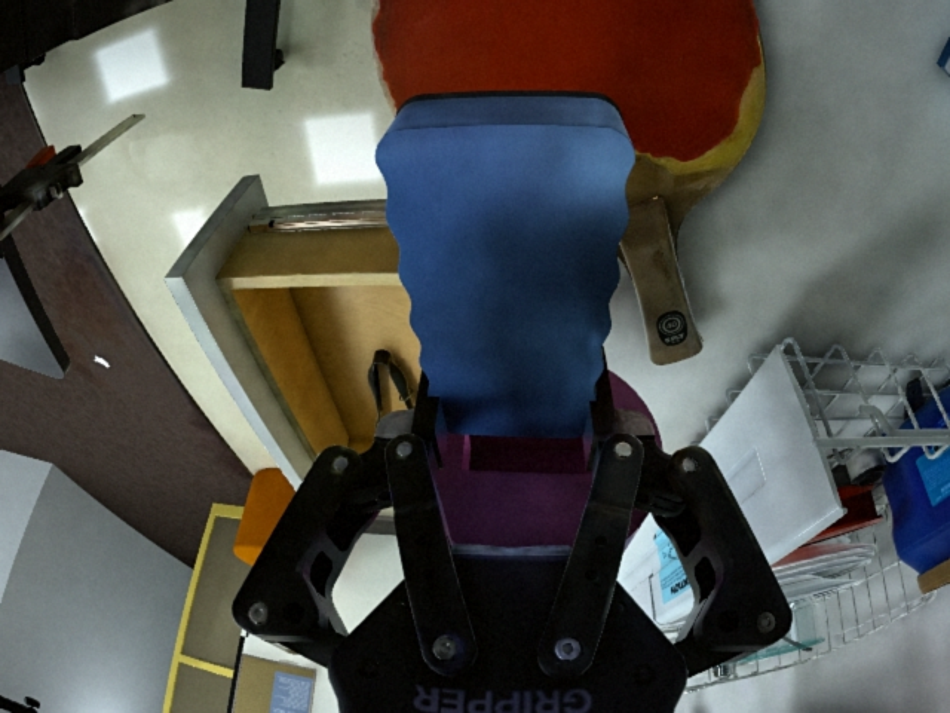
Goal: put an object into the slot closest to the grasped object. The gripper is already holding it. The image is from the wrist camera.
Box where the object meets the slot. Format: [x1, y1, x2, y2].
[290, 0, 880, 590]
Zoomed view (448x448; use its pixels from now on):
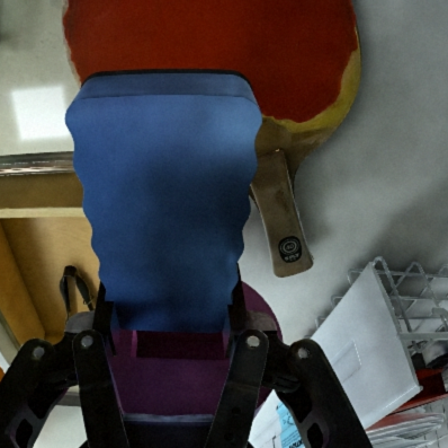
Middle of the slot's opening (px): (187, 337)
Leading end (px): (170, 313)
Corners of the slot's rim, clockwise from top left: (134, 315), (241, 319), (244, 360), (129, 356)
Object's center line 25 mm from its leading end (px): (169, 278)
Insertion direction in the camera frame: [0.06, 0.66, 0.75]
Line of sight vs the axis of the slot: 31 degrees
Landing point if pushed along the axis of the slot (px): (170, 334)
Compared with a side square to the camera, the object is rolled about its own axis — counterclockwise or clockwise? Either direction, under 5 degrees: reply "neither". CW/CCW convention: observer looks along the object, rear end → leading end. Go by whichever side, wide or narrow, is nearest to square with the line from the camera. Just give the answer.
neither
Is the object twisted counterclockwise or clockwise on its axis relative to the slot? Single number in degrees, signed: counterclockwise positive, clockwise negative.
0
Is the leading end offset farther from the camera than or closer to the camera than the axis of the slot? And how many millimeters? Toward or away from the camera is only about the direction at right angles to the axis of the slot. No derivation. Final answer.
1.8 mm farther
